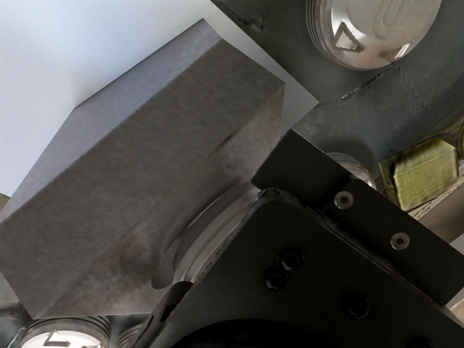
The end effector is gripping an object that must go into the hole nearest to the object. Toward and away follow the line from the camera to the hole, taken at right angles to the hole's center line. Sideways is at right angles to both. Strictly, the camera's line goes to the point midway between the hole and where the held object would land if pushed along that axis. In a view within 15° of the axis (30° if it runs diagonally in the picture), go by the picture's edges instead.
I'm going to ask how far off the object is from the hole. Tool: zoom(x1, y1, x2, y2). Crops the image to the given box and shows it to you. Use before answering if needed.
zoom(60, 88, 320, 348)
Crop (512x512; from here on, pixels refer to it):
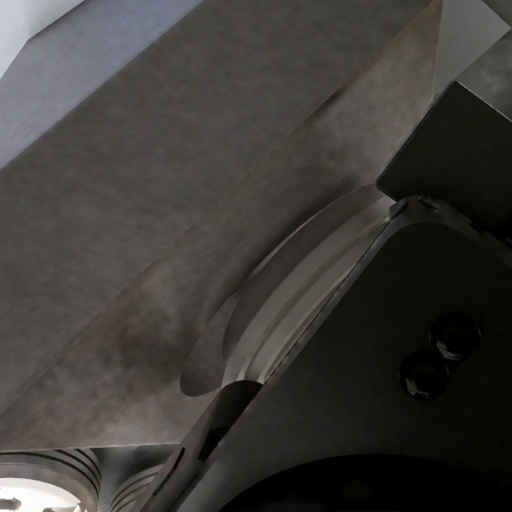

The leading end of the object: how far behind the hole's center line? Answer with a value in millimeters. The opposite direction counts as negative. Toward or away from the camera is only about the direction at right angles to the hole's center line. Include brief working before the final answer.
Leading end at (323, 278), hole at (292, 291)
Gap along the axis ≈ 6.8 mm
Pushed straight in, it lands at (307, 262)
Its miss has a component of 9.5 px toward the viewer
Scale that way ≈ 0.86 px/mm
Offset = 9.5 / 0.86 = 11.0 mm
So: -11.0

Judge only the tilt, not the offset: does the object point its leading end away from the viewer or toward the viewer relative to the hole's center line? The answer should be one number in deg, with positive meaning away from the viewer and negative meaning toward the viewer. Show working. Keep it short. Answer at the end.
If it were straight, the object would be seen about 77° from end-on
It's seen about 69° from end-on
Its rear end leans 77 - 69 = 8° toward the viewer, so its leading end points away from the viewer
So: 8

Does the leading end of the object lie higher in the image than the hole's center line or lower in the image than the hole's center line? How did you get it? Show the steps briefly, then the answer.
Leading end at (323, 278), hole at (292, 291)
Gap along the axis ≈ 6.8 mm
Pushed straight in, it lands at (307, 262)
Its miss has a component of 30.2 px toward the top of the picture
Scale that way ≈ 3.42 px/mm
Offset = 30.2 / 3.42 = 8.8 mm
So: Higher

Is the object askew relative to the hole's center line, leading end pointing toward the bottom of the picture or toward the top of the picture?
Up

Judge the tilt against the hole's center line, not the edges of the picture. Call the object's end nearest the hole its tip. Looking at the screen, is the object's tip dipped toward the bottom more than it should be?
No

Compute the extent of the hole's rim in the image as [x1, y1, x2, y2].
[180, 184, 387, 396]

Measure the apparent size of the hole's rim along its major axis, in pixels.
288

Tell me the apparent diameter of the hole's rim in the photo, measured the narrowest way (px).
72

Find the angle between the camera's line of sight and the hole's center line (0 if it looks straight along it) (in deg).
76

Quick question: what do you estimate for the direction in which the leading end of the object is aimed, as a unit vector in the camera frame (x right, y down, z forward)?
[-0.67, -0.60, 0.45]

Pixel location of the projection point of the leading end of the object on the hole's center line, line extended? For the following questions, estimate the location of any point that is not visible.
(308, 306)
